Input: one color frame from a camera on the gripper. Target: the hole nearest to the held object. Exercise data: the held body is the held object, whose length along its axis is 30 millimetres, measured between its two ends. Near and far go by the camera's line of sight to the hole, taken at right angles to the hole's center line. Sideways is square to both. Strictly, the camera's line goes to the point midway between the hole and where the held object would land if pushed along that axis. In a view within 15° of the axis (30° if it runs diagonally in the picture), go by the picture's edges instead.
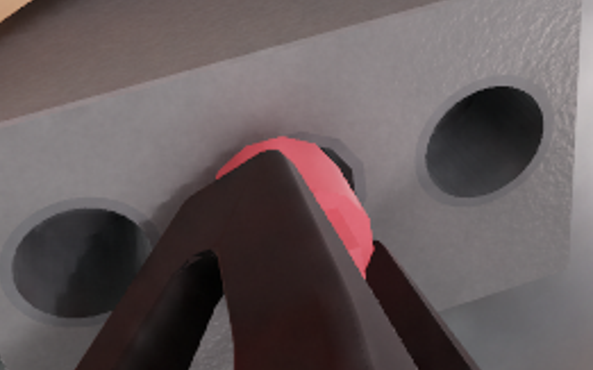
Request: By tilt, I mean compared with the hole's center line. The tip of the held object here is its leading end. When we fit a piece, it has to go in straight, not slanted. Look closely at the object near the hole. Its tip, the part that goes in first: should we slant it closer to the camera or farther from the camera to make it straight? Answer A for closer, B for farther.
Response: A

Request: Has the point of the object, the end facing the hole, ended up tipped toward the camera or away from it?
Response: Away from it

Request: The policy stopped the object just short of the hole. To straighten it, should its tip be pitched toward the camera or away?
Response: Its tip should be pitched toward the camera.

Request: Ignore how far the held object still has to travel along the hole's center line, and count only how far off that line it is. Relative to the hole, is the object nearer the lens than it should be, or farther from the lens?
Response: Nearer

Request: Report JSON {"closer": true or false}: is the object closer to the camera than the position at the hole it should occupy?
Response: {"closer": true}

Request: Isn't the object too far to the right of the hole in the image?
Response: No

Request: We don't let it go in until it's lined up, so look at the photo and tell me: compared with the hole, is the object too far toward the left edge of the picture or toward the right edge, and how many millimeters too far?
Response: Toward the left edge, 2 mm
